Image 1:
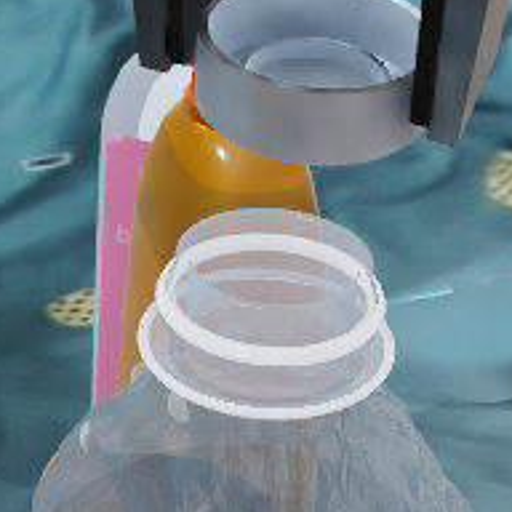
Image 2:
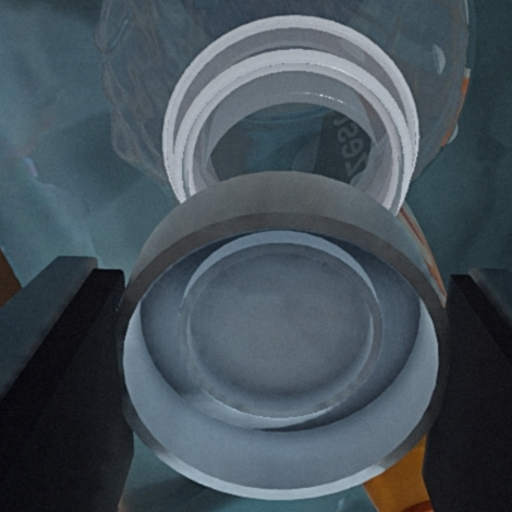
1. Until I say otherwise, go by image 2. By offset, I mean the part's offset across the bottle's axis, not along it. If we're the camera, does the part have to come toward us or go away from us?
toward us
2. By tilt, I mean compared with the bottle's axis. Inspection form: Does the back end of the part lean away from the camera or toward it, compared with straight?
The back end leans 6° toward the camera.
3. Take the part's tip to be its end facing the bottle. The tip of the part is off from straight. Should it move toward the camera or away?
toward
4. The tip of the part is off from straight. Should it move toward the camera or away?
toward
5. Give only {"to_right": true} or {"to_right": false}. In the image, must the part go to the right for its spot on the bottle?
{"to_right": true}
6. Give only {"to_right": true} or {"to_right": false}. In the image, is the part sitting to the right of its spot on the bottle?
{"to_right": false}
